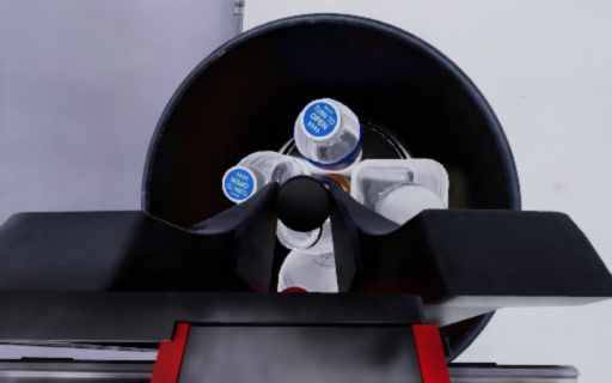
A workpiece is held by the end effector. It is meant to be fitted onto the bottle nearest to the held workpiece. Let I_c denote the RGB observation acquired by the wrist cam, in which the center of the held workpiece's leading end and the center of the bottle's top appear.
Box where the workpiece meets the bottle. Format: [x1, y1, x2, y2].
[240, 120, 410, 290]
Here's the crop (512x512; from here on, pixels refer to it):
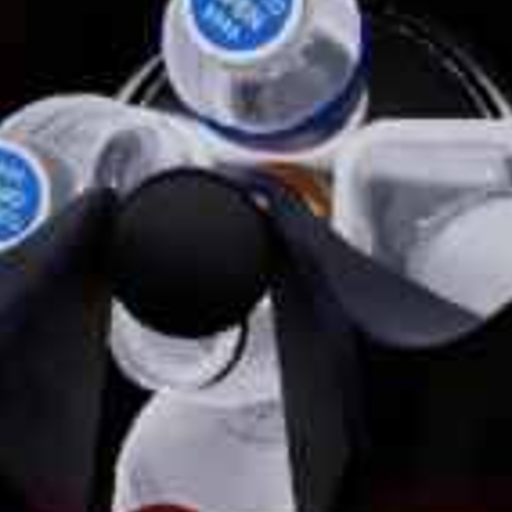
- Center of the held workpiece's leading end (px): x=190, y=246
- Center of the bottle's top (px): x=164, y=334
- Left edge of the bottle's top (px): x=107, y=331
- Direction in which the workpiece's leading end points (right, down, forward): [0.02, -0.10, 0.99]
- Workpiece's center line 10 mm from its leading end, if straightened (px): x=177, y=252
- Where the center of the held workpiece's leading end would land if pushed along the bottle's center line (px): x=206, y=240

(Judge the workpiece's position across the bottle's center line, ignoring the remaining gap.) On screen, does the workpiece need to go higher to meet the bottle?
No

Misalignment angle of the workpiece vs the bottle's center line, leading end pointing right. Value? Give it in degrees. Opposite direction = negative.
-12

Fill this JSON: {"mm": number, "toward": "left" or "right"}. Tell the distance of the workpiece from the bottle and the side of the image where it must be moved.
{"mm": 9, "toward": "left"}
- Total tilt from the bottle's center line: 12 degrees
